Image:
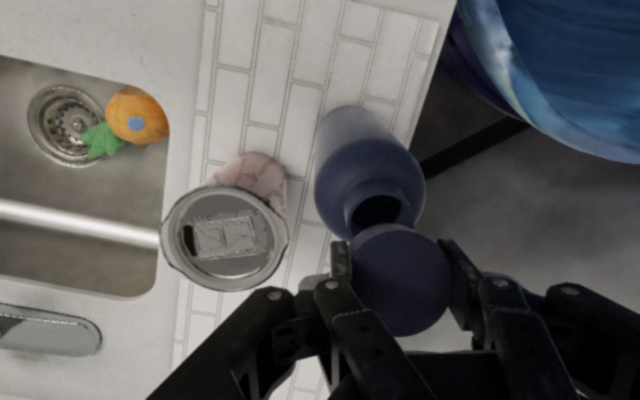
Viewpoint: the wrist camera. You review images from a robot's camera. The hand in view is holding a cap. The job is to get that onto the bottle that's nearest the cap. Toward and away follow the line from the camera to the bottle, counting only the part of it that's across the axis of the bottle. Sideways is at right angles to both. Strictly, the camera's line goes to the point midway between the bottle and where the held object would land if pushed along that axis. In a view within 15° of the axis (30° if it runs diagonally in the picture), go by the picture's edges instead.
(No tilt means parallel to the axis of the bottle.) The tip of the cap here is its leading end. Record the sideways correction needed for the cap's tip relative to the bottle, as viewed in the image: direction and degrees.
Right, 6°

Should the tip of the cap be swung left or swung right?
It should be swung right.

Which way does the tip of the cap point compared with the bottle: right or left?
Left

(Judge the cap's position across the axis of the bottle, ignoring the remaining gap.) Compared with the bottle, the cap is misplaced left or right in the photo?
Left

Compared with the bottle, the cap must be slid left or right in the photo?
Right

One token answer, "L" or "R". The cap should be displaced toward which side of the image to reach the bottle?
R

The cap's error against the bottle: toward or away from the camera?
Away

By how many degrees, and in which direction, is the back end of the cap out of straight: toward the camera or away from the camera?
17°, toward the camera
